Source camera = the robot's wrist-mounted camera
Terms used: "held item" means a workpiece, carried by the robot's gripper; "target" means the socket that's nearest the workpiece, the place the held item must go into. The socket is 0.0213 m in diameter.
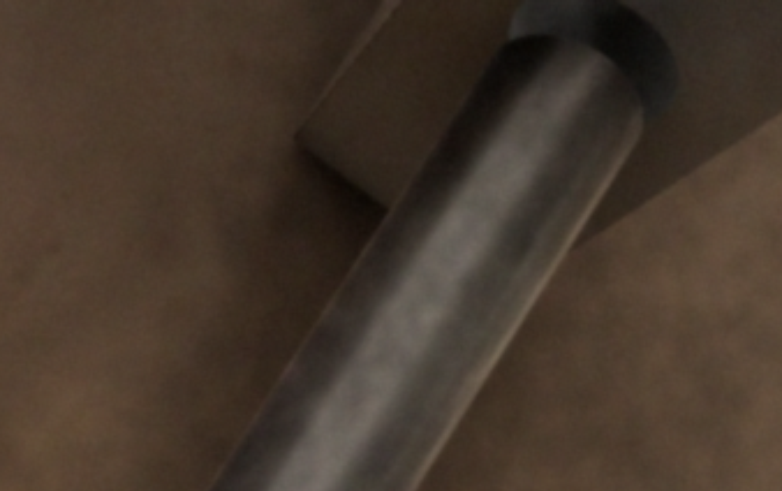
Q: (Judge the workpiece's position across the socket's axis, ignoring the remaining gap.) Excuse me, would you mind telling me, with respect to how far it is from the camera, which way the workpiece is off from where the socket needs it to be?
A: Too far from the camera

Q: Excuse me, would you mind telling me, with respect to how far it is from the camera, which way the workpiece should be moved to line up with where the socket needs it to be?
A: Nearer the camera
